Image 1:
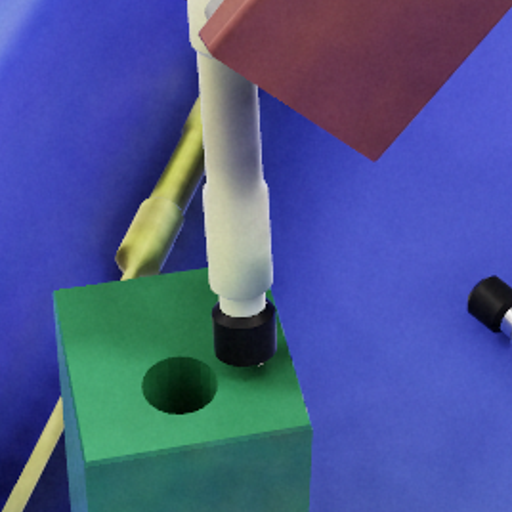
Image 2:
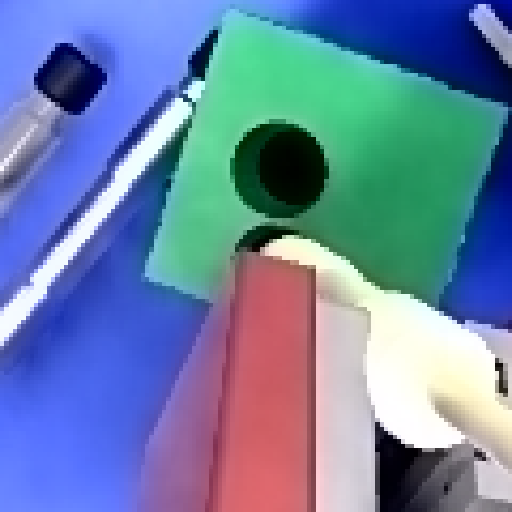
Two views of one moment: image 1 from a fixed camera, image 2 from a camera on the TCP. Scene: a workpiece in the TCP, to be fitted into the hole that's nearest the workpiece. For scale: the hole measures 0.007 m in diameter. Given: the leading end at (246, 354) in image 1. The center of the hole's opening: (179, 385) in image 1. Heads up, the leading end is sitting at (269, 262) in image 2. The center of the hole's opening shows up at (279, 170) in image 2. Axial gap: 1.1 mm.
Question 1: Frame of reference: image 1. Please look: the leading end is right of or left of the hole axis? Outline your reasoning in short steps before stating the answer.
Leading end at (246, 354), hole at (179, 385)
Gap along the axis ≈ 1.1 mm
Pushed straight in, it lands at (246, 362)
Its miss has a component of 66.3 px right
Scale that way ≈ 10.76 px/mm
Offset = 66.3 / 10.76 = 6.2 mm
Answer: right
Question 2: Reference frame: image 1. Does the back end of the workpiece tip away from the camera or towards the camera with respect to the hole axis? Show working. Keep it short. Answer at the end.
Leading end at (246, 354)
20 mm back along its center line: (233, 168)
If it were straight, that would be at (248, 200)
The difference has a component of 37.0 px away from the camera
At about 7.84 px/mm, that's 37.0 / 7.84 = 4.7 mm
Its back end leans asin(4.7 / 20) = 14° that way, so its leading end points towards the camera
Answer: away
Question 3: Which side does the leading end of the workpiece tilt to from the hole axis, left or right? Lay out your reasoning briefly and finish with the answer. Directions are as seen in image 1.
Leading end at (246, 354)
20 mm back along its center line: (233, 168)
If it were straight, that would be at (248, 200)
The difference has a component of 13.3 px left
At about 11.44 px/mm, that's 13.3 / 11.44 = 1.2 mm
Its back end leans asin(1.2 / 20) = 3° that way, so its leading end points right
Answer: right
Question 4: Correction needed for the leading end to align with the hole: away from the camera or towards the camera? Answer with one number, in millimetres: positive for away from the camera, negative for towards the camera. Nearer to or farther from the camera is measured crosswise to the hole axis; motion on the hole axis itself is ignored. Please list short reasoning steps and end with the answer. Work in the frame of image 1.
Leading end at (246, 354), hole at (179, 385)
Gap along the axis ≈ 1.1 mm
Pushed straight in, it lands at (246, 362)
Its miss has a component of 21.5 px away from the camera
Scale that way ≈ 8.15 px/mm
Offset = 21.5 / 8.15 = 2.6 mm
Answer: -2.6
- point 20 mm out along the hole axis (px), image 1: (176, 231)
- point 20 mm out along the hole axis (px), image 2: (264, 173)
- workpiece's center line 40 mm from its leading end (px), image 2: (426, 379)
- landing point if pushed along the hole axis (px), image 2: (270, 261)
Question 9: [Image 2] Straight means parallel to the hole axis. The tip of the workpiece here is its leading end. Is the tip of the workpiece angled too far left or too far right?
Too far left
